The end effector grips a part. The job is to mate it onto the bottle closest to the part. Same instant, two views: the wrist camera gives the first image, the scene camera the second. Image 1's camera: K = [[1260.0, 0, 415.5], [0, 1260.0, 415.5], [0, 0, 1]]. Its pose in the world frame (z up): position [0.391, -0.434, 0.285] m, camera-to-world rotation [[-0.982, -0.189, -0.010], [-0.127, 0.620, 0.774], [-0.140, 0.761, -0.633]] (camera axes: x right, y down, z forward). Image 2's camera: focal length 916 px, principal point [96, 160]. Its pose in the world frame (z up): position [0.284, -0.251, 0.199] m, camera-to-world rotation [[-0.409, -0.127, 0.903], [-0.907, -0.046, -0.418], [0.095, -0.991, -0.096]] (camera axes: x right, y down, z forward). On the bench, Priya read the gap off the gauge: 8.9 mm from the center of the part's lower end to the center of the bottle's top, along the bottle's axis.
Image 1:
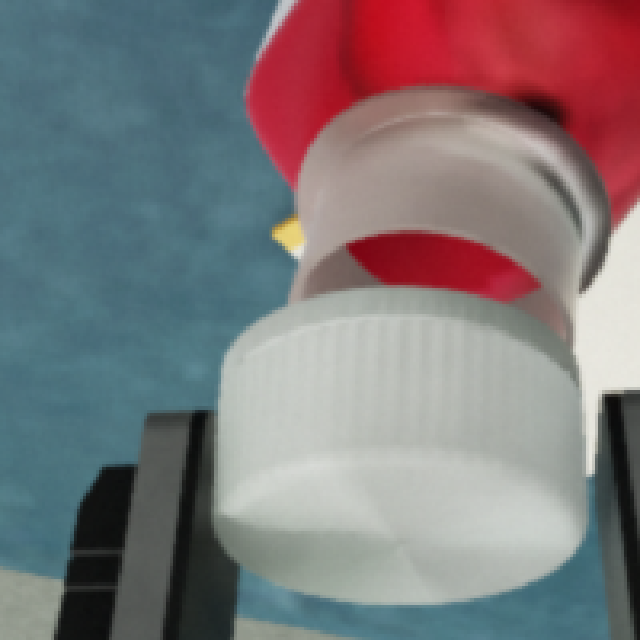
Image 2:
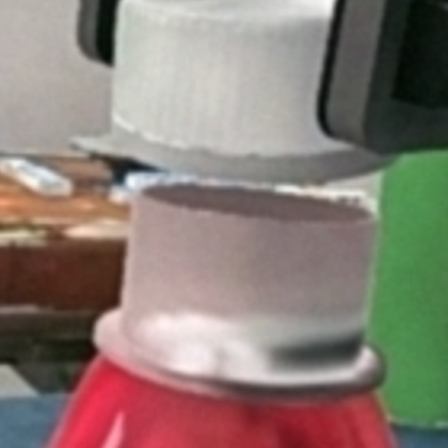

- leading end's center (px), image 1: [401, 386]
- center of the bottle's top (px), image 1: [429, 335]
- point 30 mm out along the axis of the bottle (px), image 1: [391, 544]
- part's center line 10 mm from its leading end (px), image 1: [402, 465]
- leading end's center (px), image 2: [255, 135]
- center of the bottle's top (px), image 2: [255, 200]
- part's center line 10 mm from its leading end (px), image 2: [259, 66]
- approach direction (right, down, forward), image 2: [-0.09, 0.99, 0.10]
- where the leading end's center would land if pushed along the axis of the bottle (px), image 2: [248, 197]
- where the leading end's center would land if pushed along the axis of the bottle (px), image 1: [412, 330]
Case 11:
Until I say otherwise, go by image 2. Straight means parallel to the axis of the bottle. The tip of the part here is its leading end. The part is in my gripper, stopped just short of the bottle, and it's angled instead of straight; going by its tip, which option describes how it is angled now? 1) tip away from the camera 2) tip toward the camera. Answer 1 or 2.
1
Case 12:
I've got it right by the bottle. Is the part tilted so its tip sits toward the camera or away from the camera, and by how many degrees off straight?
Tip away from the camera, 13.8°
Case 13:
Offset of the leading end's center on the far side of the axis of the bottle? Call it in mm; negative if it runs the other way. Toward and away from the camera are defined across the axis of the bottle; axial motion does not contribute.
2
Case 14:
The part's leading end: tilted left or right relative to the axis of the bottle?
right
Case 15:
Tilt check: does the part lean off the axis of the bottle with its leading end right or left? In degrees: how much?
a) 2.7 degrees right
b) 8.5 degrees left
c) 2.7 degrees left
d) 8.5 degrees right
a
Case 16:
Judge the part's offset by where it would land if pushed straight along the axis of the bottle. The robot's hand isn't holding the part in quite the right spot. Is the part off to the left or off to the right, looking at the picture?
It's off to the left.
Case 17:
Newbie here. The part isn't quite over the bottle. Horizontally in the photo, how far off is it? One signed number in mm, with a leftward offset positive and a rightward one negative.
+1 mm
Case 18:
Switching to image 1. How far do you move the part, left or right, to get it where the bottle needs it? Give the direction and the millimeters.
2 mm right
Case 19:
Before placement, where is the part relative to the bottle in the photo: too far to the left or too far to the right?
It's too far to the left.
